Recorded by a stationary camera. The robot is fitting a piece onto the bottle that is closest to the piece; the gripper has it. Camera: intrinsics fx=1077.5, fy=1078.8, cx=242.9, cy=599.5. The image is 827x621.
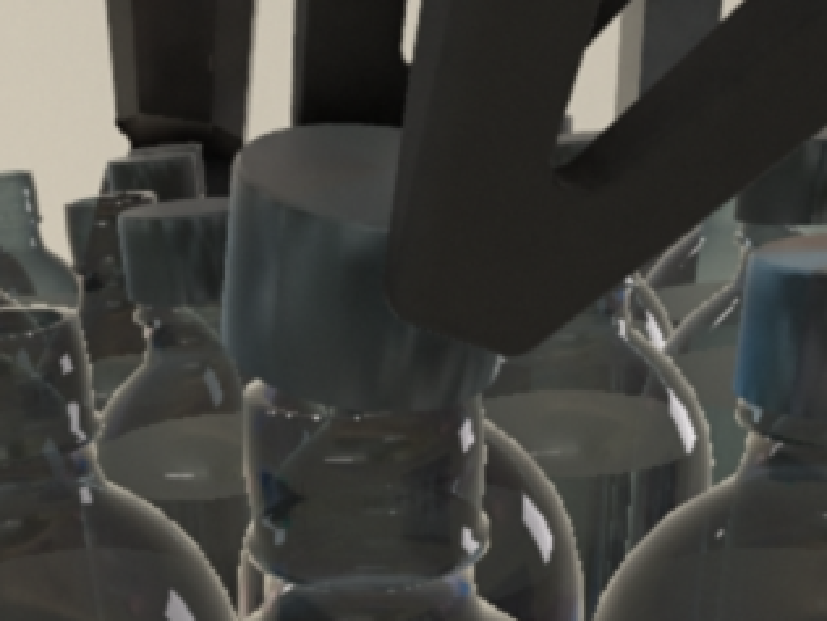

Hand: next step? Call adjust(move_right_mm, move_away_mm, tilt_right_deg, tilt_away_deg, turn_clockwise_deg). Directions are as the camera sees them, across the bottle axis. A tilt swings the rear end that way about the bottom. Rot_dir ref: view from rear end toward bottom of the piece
adjust(-0.2, 0.5, -11, 12, 0)
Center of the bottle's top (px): [360, 385]
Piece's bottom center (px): [359, 342]
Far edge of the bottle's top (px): [359, 354]
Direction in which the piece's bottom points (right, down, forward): [-0.08, 0.77, 0.63]
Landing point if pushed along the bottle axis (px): [361, 386]
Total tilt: 16 degrees
